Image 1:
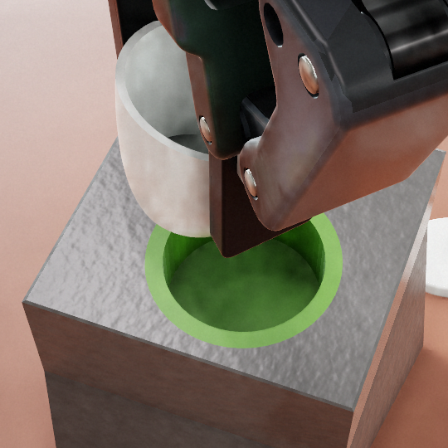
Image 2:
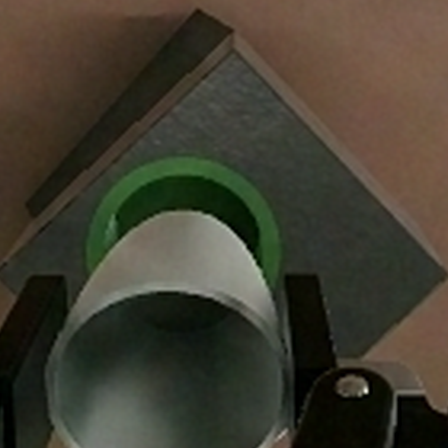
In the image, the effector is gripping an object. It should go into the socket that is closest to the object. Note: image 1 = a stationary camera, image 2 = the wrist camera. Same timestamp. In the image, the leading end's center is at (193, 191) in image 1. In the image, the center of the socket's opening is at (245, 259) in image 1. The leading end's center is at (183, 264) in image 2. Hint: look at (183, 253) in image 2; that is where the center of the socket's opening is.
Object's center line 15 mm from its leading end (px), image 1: (204, 149)
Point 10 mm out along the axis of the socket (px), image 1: (245, 239)
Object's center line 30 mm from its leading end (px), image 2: (172, 365)
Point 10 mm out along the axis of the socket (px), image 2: (180, 269)
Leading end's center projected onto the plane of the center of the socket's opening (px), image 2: (192, 208)
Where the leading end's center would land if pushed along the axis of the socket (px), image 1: (198, 269)

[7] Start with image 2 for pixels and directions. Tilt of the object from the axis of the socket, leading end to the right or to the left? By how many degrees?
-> Left, 2°

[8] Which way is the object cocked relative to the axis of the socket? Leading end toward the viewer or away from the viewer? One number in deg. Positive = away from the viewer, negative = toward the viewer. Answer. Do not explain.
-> -12

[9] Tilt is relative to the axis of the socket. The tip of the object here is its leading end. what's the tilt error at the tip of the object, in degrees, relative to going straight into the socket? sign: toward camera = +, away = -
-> +12°

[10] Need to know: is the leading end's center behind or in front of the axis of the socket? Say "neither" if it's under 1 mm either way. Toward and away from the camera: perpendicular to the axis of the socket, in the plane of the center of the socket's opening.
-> In front
